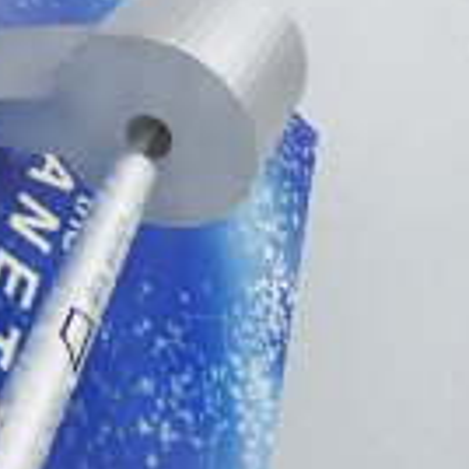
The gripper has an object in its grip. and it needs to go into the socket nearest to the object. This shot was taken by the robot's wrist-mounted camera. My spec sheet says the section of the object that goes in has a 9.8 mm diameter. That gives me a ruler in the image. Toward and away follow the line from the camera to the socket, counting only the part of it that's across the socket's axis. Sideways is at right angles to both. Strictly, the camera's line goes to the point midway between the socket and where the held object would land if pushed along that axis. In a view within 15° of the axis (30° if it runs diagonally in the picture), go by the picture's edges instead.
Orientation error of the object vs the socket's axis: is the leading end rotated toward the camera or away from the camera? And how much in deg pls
away, 8°

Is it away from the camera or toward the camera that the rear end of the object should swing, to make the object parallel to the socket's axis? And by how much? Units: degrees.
away, 8°

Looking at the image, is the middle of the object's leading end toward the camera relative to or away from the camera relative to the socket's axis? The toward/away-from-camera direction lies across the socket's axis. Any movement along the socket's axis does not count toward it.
toward

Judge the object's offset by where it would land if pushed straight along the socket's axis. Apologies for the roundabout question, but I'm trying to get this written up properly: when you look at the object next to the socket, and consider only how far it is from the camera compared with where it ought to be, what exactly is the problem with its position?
It's too close to the camera

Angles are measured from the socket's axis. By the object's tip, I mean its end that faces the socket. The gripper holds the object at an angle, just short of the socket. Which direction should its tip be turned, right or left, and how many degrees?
Right, 7 degrees
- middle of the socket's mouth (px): (149, 137)
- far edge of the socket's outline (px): (137, 152)
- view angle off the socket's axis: 41°
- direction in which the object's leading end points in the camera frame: [0.20, -0.54, 0.82]
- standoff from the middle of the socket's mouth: 23.9 mm
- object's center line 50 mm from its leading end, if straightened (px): (11, 339)
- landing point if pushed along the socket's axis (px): (177, 111)
